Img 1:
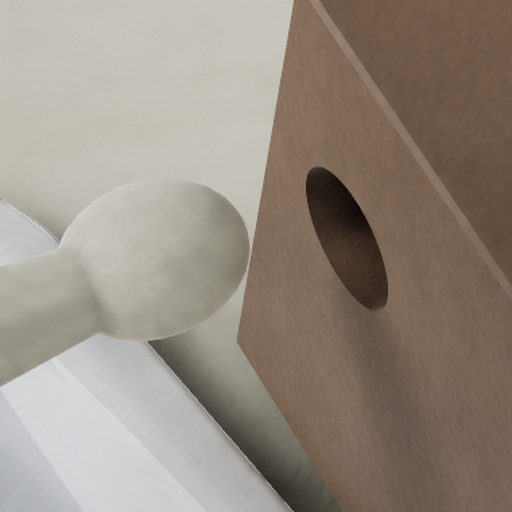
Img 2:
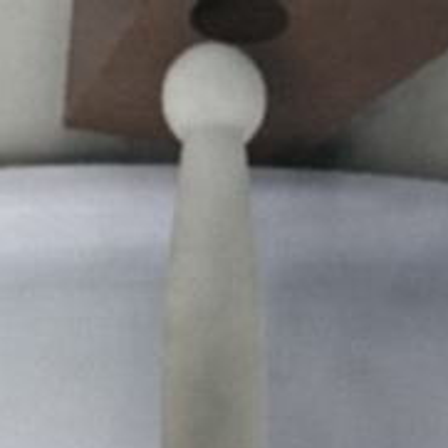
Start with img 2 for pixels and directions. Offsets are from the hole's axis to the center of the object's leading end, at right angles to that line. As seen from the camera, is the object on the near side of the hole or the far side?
near
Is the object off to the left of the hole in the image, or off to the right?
It's off to the left.
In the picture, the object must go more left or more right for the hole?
More right
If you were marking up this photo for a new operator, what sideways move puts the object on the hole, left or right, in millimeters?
Right, 3.8 mm
